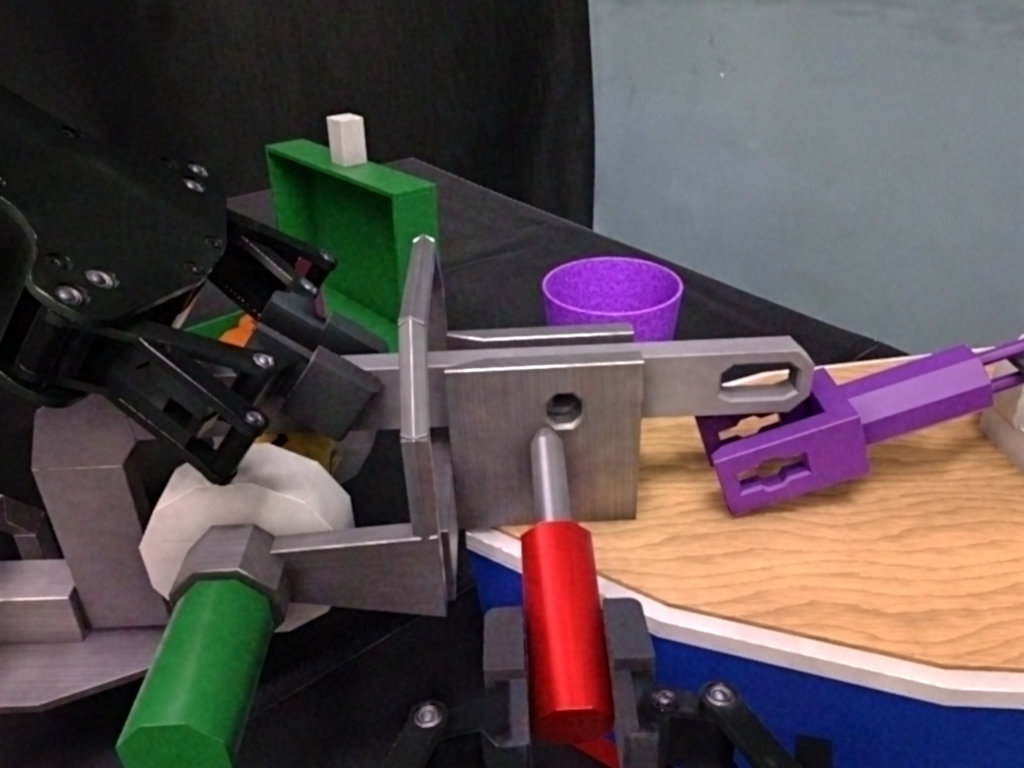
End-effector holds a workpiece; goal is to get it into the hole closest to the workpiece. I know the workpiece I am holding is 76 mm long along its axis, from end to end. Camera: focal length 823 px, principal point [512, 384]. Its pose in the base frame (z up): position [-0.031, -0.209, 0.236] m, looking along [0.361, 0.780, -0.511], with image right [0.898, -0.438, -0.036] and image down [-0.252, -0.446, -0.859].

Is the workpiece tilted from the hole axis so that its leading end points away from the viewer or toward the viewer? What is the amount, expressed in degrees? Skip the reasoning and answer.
14° toward

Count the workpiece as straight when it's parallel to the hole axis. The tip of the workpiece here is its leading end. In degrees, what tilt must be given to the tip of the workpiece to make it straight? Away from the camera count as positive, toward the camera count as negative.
+14°

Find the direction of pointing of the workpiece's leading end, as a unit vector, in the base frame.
[0.40, 0.89, 0.24]

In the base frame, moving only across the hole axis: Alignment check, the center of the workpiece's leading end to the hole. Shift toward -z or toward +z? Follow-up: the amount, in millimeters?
4.9 mm +z

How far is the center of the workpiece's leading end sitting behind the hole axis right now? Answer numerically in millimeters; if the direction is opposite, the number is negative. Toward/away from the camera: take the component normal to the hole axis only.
4.4

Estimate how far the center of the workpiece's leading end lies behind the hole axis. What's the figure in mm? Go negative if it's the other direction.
4.4

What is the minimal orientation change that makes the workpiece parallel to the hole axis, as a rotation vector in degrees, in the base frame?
[-12, 6, 0]

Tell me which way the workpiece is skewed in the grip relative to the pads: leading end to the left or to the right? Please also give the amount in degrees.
1° left
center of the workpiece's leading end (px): [545, 432]
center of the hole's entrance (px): [564, 410]
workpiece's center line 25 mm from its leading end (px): [552, 511]
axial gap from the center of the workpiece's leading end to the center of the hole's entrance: 2.3 mm
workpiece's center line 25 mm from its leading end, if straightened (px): [552, 493]
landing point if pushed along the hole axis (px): [544, 427]
